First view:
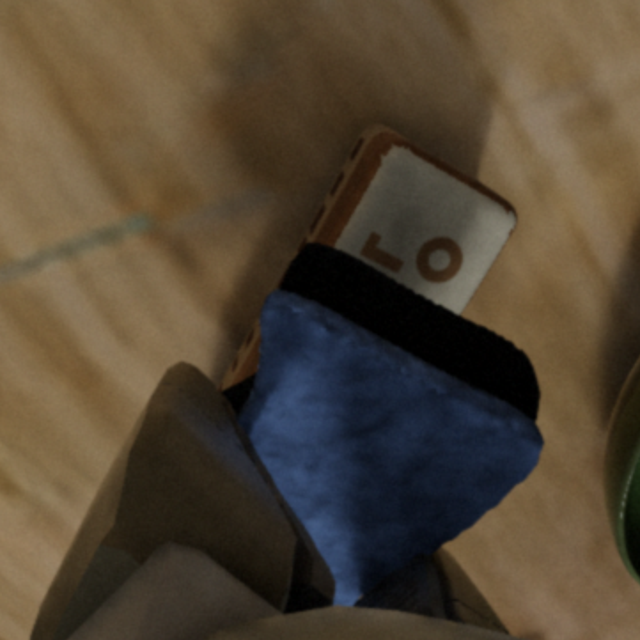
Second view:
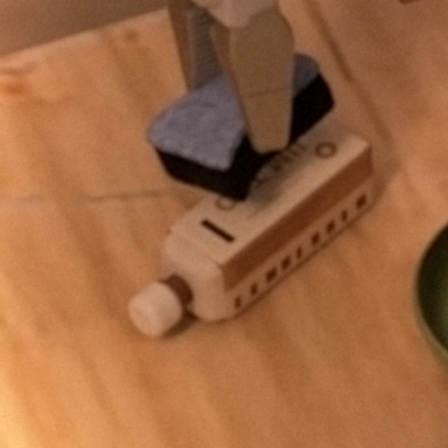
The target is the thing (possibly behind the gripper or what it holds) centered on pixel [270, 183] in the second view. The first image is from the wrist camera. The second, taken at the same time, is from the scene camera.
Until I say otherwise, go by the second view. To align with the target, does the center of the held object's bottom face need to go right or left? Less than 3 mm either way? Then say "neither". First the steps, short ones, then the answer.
Leading end at [251, 140], target at [270, 183]
Gap along the axis ≈ 40.4 mm
Pushed straight on, it lands at [256, 181]
Its miss has a component of 13.7 px left
Scale that way ≈ 1.44 px/mm
Offset = 13.7 / 1.44 = 9.5 mm
Answer: Right
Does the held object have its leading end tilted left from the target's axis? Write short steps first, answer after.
Leading end at [251, 140]
30 mm back along its center line: [236, 110]
If it were straight, that would be at [248, 109]
The difference has a component of 12.4 px left
At about 1.47 px/mm, that's 12.4 / 1.47 = 8.4 mm
Its rear end leans asin(8.4 / 30) = 16° that way, so its leading end points right
Answer: No
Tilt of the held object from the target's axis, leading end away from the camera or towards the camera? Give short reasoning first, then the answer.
Leading end at [251, 140]
30 mm back along its center line: [236, 110]
If it were straight, that would be at [248, 109]
The difference has a component of 1.4 px away from the camera
At about 1.03 px/mm, that's 1.4 / 1.03 = 1.4 mm
Its rear end leans asin(1.4 / 30) = 3° that way, so its leading end points towards the camera
Answer: Towards
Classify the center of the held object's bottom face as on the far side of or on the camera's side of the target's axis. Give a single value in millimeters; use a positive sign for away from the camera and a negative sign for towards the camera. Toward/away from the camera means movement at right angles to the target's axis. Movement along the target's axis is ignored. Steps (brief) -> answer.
The second view: leading end at [251, 140], target at [270, 183]
The first view: leading end at [328, 423], target at [349, 364]
Let g be the gap along the axis, d the offset away from the second view's camera, and s the offset to the right in the second view
s ≈ -9.5 mm
In the second view it looks 30.9 mm out along the axis: 0.7 g + 0.72 d = 30.9
In the first view it looks 16.2 mm out along the axis: 0.46 g - 0.88 d - 0.11 s = 16.2
Solving: g = 40.2 mm, d = 3.8 mm
Answer: 3.8
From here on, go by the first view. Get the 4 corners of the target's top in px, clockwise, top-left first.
[395, 148], [518, 220], [310, 531], [198, 485]
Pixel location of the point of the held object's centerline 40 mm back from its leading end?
[294, 507]
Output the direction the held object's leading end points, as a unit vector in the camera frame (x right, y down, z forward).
[0.26, -0.33, 0.91]
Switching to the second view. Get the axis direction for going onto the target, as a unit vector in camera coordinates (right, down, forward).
[0.03, 0.69, 0.72]
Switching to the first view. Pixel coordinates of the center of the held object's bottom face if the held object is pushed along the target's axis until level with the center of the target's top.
[321, 364]
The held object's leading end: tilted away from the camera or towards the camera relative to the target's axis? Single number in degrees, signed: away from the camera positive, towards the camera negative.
0
